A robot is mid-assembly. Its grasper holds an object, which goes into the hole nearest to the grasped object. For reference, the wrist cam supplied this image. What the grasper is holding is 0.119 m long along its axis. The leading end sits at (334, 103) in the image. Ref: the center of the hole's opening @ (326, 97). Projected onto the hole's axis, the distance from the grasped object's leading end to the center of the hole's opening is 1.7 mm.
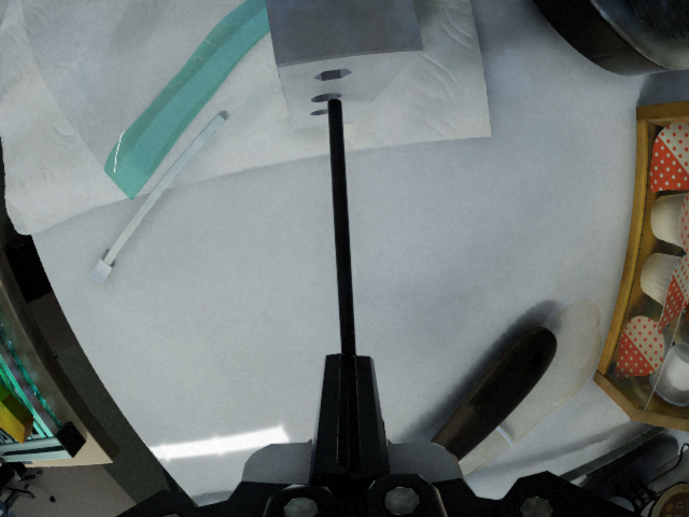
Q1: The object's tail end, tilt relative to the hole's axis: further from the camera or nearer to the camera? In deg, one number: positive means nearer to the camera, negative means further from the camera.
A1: +14
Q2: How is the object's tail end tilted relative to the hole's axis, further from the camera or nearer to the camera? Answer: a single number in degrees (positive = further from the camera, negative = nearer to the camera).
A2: -14
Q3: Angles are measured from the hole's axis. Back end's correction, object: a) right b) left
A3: a
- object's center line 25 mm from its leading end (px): (340, 199)
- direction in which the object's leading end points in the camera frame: [-0.06, -1.00, -0.02]
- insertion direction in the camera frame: [-0.18, -0.95, -0.25]
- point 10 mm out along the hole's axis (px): (333, 135)
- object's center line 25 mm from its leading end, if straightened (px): (352, 199)
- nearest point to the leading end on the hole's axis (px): (327, 103)
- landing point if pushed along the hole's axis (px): (333, 96)
